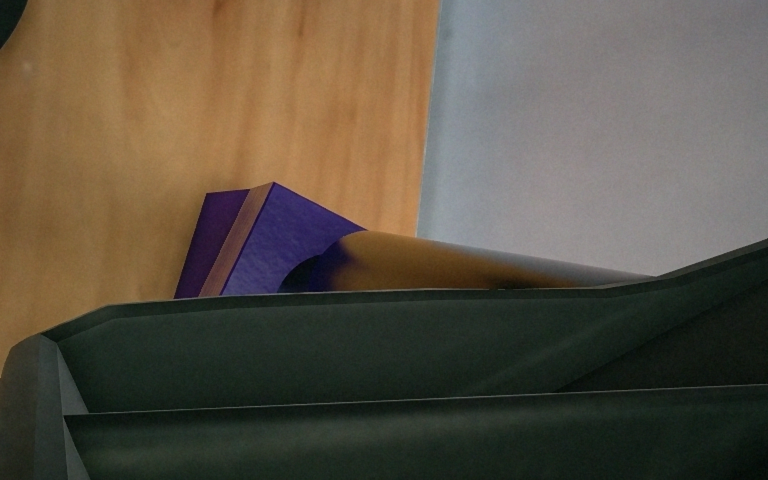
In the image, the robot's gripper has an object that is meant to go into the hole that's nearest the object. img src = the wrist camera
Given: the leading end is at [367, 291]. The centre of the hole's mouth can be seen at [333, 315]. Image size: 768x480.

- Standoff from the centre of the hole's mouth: 23 mm
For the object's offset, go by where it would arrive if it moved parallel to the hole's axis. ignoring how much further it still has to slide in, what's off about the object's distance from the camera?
it's too far
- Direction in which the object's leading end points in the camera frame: [-0.33, -0.06, 0.94]
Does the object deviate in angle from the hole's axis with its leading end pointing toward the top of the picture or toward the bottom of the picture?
Up
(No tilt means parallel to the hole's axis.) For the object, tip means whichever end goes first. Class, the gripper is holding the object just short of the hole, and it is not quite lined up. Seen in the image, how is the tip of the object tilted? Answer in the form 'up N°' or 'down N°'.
up 4°
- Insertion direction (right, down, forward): [-0.36, 0.00, 0.93]
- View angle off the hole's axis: 18 degrees
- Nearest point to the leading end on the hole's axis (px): [357, 322]
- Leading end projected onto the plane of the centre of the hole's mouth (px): [342, 287]
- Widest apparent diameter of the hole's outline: 126 px
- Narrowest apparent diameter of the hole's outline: 118 px
